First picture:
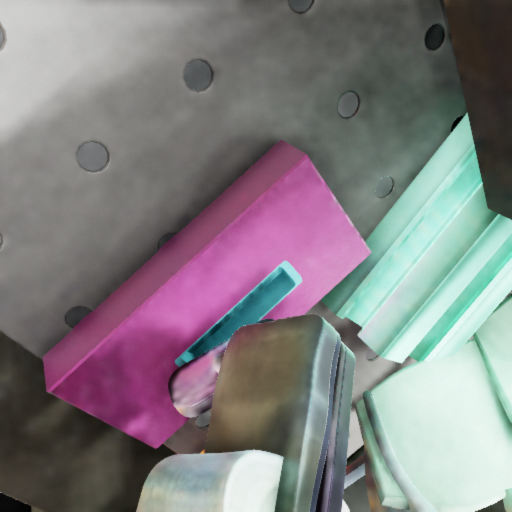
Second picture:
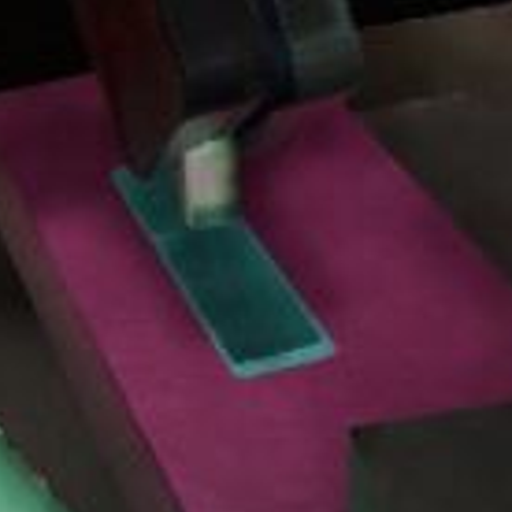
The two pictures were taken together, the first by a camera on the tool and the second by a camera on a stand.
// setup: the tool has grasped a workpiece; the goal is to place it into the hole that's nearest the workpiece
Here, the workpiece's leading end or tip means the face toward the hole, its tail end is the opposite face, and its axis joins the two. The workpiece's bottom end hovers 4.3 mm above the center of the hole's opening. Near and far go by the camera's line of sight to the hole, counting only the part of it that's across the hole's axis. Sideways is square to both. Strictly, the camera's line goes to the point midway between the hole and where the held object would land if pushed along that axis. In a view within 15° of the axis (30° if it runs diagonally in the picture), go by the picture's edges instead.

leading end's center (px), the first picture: (222, 348)
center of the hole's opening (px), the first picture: (239, 320)
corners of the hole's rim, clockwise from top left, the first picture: (180, 357), (280, 265), (297, 284), (200, 372)
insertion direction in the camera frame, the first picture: [-0.41, -0.45, 0.79]
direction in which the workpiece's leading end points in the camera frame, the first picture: [-0.34, -0.49, 0.80]
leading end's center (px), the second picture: (197, 170)
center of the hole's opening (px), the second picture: (213, 253)
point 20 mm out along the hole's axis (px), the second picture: (202, 37)
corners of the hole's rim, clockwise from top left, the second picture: (118, 179), (195, 161), (325, 342), (234, 365)
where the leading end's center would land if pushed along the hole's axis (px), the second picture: (199, 213)
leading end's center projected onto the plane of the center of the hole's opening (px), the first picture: (215, 337)
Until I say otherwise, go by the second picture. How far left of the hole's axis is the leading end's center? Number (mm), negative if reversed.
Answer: 1.0
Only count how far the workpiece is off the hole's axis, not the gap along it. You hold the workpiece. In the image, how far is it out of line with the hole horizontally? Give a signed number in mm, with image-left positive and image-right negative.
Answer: +1.0 mm
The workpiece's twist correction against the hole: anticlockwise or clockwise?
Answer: The twist correction is anticlockwise.
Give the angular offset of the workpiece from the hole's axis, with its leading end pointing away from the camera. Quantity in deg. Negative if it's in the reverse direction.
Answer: -4.7
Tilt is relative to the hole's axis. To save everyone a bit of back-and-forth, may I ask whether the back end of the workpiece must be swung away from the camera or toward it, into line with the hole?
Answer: Toward
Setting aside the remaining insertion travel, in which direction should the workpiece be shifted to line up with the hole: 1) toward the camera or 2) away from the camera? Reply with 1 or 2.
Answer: 1
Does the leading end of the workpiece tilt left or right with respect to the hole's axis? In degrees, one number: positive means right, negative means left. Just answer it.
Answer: 0.6
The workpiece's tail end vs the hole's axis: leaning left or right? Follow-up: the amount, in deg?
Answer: left, 0.6°
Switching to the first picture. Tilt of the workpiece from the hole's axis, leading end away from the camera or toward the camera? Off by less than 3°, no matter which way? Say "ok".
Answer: ok
